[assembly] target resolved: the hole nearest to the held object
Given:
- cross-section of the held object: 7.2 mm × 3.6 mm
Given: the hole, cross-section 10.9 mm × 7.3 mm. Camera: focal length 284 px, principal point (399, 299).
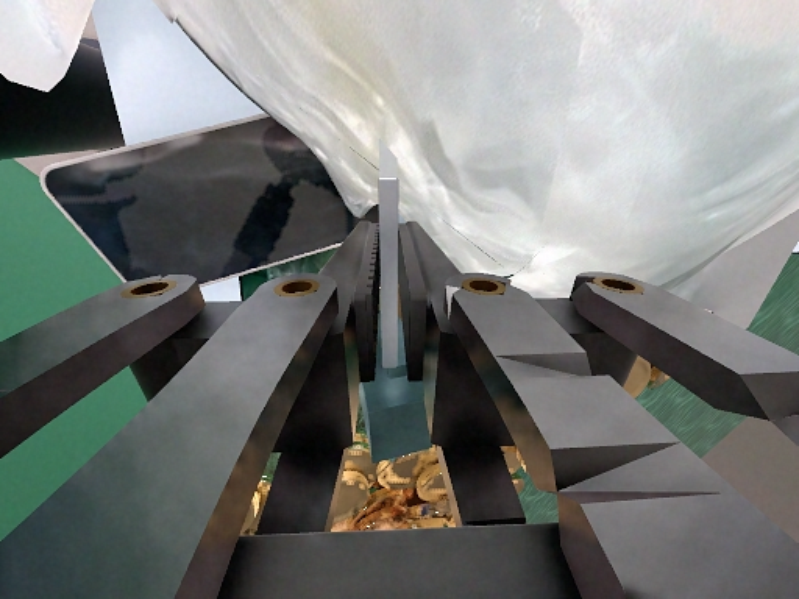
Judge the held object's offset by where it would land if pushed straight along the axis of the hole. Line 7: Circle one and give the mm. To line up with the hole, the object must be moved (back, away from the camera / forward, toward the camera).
Forward, toward the camera, 2 mm
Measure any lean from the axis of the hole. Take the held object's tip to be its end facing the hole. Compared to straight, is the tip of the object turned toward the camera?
Yes
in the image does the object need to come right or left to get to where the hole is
right
